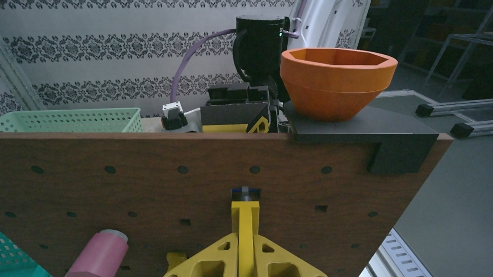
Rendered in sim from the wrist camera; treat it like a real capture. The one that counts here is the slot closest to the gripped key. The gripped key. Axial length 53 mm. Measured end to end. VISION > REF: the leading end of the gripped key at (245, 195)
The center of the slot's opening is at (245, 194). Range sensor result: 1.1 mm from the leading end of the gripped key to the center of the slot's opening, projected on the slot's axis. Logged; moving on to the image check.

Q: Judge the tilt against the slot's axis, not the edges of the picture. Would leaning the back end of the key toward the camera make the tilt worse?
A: Yes
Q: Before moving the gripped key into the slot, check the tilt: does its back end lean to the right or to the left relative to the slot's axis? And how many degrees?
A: Right, 1°
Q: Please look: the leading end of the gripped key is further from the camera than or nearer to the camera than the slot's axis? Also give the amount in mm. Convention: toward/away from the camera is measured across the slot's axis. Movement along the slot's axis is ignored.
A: Further, 0.1 mm
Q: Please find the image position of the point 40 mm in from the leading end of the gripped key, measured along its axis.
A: (245, 264)
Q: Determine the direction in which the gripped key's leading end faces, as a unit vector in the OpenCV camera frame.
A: [-0.02, -0.52, 0.85]
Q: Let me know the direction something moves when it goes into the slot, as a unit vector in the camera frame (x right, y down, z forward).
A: [-0.01, -0.56, 0.83]
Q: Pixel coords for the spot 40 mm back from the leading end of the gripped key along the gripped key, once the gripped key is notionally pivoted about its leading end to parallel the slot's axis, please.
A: (244, 266)
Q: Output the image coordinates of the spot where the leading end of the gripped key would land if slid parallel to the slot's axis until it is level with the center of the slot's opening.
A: (245, 194)
